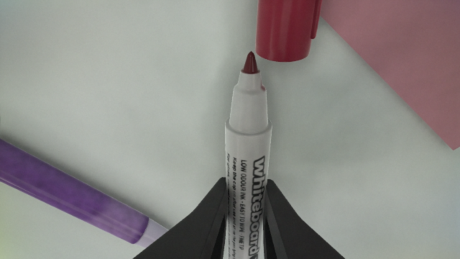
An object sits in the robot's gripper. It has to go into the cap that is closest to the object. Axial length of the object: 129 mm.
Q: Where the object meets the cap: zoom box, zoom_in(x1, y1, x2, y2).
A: zoom_in(150, 0, 330, 180)
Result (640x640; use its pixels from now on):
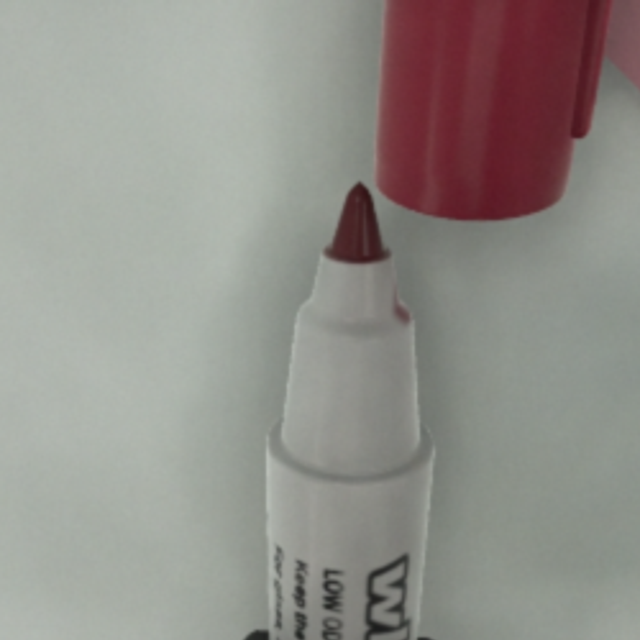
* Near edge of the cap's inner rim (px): (470, 217)
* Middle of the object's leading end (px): (359, 180)
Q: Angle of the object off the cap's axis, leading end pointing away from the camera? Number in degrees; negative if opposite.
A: 6
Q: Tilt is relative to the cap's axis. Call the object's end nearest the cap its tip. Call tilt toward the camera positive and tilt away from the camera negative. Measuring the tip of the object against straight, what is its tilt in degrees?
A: -6°
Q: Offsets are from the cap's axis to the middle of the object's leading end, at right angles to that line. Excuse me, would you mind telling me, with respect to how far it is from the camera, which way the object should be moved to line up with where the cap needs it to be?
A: Nearer the camera
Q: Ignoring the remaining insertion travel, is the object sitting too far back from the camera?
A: Yes.
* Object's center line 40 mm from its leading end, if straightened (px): (348, 535)
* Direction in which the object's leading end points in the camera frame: [0.00, -0.85, -0.53]
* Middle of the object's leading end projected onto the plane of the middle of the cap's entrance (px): (360, 173)
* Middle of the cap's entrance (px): (469, 182)
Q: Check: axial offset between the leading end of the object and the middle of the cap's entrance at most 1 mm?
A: Yes
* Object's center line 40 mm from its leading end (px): (345, 560)
